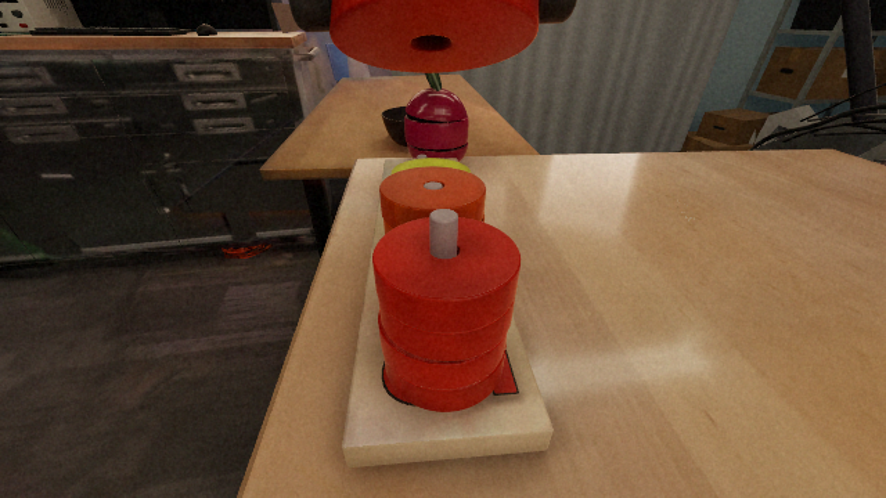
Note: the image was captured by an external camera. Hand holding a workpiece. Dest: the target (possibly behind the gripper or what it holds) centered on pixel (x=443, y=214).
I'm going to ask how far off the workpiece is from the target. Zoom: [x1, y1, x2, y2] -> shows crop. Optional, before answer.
[210, 0, 560, 350]
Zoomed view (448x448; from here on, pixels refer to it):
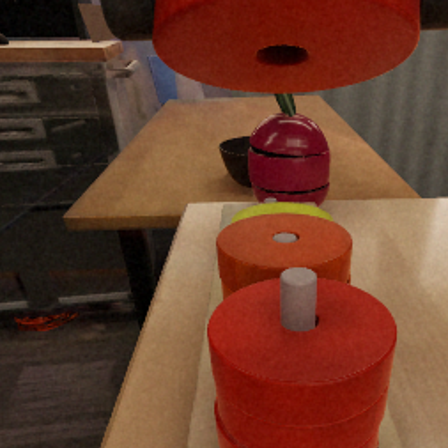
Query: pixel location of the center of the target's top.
(298, 274)
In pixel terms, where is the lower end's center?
(286, 56)
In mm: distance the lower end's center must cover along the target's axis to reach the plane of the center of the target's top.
34 mm
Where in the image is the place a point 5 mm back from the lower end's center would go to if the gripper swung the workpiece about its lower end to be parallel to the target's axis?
(286, 14)
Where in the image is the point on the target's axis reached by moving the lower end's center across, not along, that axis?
(301, 57)
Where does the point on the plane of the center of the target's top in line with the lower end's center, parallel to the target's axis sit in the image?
(287, 269)
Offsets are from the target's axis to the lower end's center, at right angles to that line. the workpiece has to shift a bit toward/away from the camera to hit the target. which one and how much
toward, 2 mm
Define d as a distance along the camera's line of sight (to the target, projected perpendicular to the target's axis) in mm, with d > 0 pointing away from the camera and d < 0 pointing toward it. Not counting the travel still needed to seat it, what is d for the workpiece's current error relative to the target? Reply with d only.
2
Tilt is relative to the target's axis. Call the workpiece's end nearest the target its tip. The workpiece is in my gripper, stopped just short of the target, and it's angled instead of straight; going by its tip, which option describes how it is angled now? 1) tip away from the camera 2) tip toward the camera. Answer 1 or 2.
2
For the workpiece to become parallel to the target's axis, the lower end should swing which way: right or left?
left
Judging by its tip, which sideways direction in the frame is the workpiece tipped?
Right
